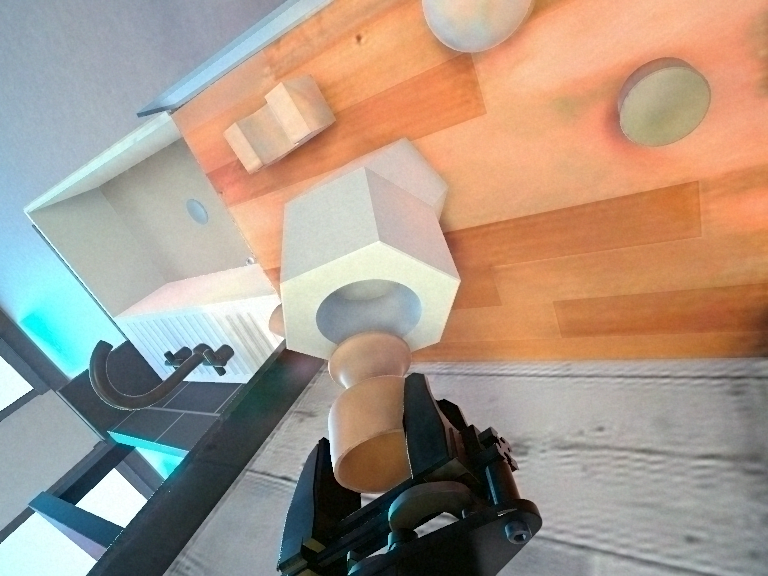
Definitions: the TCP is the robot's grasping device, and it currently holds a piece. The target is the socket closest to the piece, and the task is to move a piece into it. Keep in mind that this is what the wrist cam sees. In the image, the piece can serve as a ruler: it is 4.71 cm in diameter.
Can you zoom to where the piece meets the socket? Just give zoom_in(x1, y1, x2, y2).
zoom_in(200, 206, 570, 576)
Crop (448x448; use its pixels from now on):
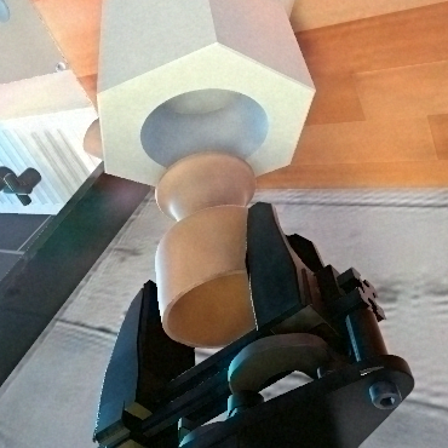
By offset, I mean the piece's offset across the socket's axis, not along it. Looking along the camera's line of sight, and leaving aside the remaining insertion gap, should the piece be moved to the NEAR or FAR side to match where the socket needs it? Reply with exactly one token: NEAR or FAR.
NEAR
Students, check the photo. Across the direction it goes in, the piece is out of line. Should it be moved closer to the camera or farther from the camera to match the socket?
Closer
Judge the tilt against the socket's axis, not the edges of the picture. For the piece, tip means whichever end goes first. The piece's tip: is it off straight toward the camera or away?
Away, by 9.5°.
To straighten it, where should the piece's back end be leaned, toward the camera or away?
It should be leaned away from the camera.
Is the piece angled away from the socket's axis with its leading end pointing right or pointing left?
left
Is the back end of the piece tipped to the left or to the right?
right
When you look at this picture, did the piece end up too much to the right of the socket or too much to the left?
left
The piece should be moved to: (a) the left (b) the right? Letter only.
b
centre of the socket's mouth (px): (205, 134)
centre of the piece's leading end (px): (206, 188)
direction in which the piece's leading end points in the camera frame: [-0.18, -0.58, 0.79]
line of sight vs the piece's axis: 47.4°
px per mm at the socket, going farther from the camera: 1.7
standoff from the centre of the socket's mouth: 3.9 mm
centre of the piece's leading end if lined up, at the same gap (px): (206, 142)
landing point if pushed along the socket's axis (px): (205, 180)
